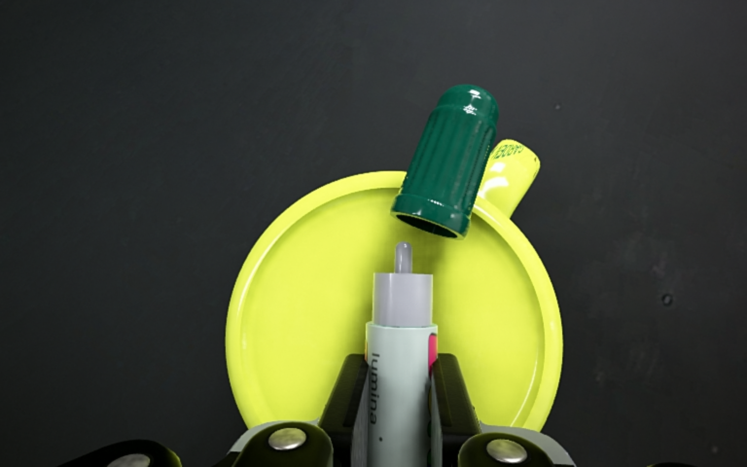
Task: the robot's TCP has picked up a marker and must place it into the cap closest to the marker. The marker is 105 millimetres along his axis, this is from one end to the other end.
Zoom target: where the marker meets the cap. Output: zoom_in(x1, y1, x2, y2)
zoom_in(160, 97, 530, 467)
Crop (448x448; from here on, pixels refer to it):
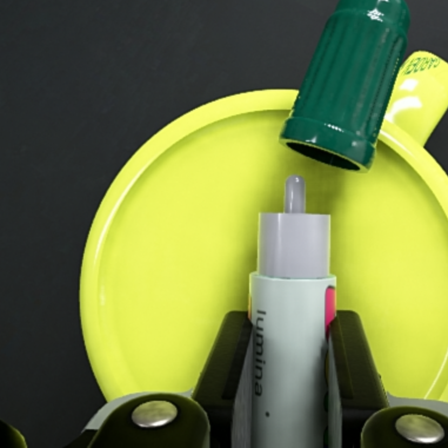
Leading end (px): (295, 174)
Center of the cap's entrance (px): (322, 156)
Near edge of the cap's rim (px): (325, 150)
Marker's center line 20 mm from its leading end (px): (293, 281)
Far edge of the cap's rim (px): (320, 161)
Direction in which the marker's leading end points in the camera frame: [0.02, -0.99, 0.11]
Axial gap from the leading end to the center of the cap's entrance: 4.9 mm
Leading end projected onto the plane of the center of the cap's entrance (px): (303, 150)
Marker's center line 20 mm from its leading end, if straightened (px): (259, 274)

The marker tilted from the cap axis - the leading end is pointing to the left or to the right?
Left

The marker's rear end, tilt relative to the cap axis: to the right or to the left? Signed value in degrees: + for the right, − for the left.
19

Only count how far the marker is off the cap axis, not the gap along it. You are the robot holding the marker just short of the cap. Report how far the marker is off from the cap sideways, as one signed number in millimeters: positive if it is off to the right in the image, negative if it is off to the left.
-3.7 mm
